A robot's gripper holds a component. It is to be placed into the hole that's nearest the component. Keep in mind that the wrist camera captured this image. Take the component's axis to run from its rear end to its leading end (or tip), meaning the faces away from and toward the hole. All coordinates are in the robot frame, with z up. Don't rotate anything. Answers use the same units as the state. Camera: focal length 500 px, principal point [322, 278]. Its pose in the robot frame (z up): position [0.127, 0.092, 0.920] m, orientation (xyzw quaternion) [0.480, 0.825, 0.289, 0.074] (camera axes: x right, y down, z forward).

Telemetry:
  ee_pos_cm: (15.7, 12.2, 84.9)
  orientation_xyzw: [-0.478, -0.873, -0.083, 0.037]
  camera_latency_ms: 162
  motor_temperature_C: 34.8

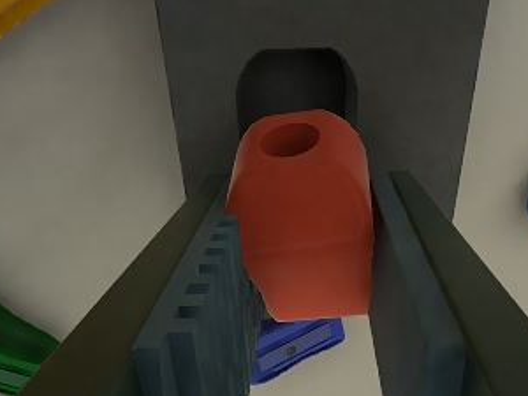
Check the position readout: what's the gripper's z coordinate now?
84.9 cm

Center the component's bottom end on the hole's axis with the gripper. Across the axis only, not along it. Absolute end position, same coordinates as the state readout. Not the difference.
(15.4, 12.0, 84.9)

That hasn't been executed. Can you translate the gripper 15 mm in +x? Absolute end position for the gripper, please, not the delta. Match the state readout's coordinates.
(17.2, 12.2, 84.9)
